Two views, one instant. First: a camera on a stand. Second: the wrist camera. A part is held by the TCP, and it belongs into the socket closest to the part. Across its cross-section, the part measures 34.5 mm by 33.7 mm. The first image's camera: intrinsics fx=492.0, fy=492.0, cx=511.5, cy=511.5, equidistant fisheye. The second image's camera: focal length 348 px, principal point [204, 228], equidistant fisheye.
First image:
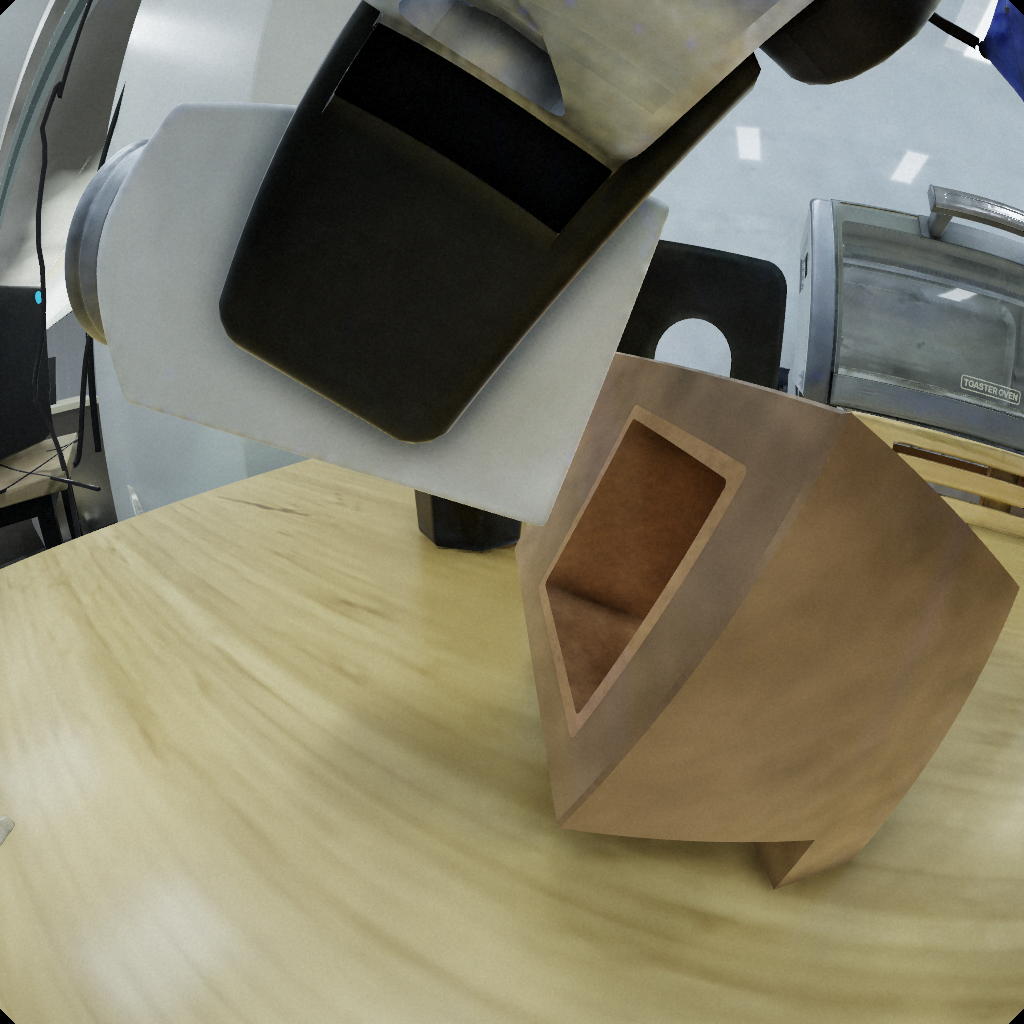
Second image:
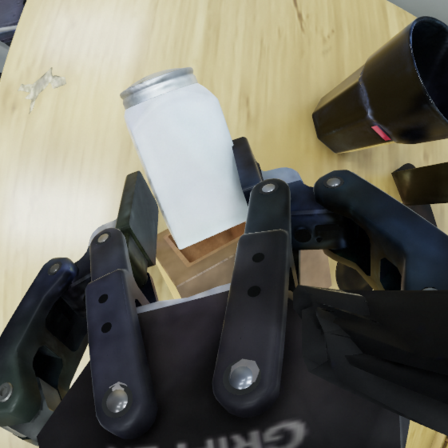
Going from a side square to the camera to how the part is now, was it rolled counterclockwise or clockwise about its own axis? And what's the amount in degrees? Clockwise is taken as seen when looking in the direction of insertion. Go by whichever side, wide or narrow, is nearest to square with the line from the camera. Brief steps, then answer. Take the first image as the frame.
Across its leading end, its midline runs from [538, 467] to [631, 222]
Square to the camera, that would run from [538, 471] to [628, 224]
So it's rolled about 5° clockwise
Final answer: clockwise, 5°

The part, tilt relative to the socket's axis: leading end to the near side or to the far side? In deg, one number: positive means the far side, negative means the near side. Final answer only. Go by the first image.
-3

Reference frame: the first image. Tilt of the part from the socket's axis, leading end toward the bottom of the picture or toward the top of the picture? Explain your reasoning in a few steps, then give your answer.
Leading end at [583, 348]
50 mm back along its center line: [219, 252]
If it were straight, that would be at [227, 209]
The difference has a component of 40.7 px toward the bottom of the picture
At about 7.53 px/mm, that's 40.7 / 7.53 = 5.4 mm
Its back end leans asin(5.4 / 50) = 6° that way, so its leading end points toward the top of the picture
Final answer: up

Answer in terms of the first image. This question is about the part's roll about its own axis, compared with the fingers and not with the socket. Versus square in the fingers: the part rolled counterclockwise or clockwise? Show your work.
Across its leading end, its midline runs from [538, 467] to [631, 222]
Square in the fingers, that would run from [538, 449] to [639, 224]
So it's rolled about 18° counterclockwise
Final answer: counterclockwise

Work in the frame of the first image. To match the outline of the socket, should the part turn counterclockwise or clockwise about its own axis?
counterclockwise

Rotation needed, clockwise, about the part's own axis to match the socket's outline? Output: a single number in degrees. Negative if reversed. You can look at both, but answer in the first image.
-7

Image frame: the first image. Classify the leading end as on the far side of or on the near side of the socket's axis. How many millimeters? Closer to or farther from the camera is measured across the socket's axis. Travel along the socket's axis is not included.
near side, 7.4 mm
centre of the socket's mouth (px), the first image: [612, 547]
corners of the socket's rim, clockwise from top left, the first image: [633, 418], [728, 480], [576, 716], [544, 583]
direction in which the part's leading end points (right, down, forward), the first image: [0.95, 0.29, 0.14]
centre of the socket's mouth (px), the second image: [208, 232]
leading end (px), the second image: [208, 222]
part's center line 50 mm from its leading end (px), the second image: [168, 114]
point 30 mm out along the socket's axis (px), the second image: [189, 182]
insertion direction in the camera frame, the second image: [0.32, 0.82, 0.47]
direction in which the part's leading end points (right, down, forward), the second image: [0.33, 0.87, 0.36]
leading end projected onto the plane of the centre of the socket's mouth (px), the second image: [220, 254]
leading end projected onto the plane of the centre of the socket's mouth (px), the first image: [701, 411]
